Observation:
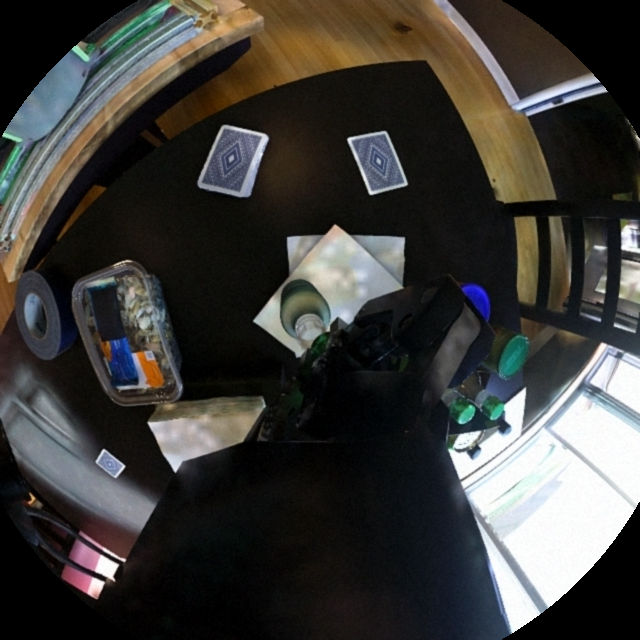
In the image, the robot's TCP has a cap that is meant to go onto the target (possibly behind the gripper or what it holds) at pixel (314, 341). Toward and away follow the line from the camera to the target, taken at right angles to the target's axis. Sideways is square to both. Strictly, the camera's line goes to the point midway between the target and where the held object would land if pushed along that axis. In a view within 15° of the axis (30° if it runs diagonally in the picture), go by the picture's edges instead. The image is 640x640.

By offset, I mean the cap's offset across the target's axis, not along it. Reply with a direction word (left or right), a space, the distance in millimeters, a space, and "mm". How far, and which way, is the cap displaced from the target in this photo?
right 7.9 mm
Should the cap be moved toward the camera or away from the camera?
toward the camera
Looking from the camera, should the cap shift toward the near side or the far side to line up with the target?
Near side
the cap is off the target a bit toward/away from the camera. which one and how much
away, 4.0 mm
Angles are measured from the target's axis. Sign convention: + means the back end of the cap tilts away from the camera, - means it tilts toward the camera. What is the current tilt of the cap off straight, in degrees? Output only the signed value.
+13
